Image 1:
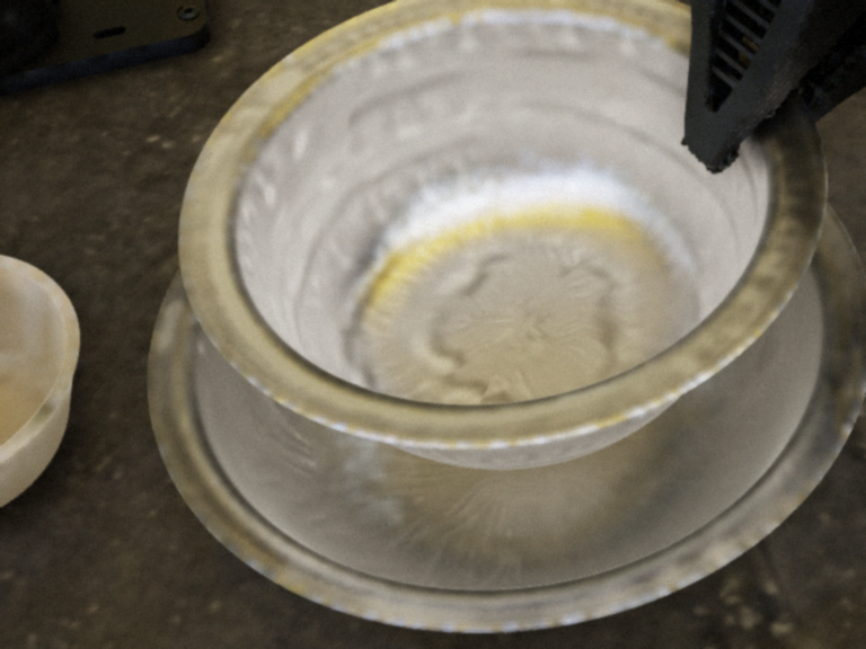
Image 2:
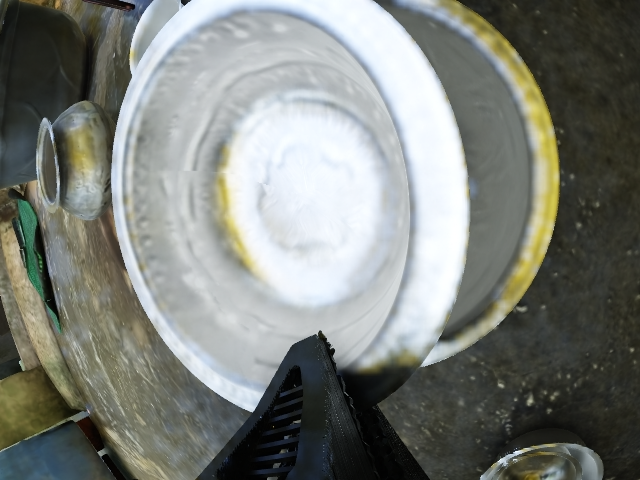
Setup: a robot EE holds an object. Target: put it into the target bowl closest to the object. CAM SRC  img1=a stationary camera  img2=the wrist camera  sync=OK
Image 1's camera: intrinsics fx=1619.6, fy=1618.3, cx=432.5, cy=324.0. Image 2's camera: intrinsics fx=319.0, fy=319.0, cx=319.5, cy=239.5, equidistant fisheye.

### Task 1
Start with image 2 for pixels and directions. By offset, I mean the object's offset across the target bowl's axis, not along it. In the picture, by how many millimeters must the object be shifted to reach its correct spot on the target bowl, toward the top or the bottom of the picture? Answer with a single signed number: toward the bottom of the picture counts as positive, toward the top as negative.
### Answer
-8.6 mm
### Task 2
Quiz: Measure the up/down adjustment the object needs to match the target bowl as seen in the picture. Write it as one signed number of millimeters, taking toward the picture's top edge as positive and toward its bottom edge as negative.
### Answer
+8.6 mm
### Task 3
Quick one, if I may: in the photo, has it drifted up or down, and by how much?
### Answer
Down, 8.6 mm
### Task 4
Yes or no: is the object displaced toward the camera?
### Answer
No
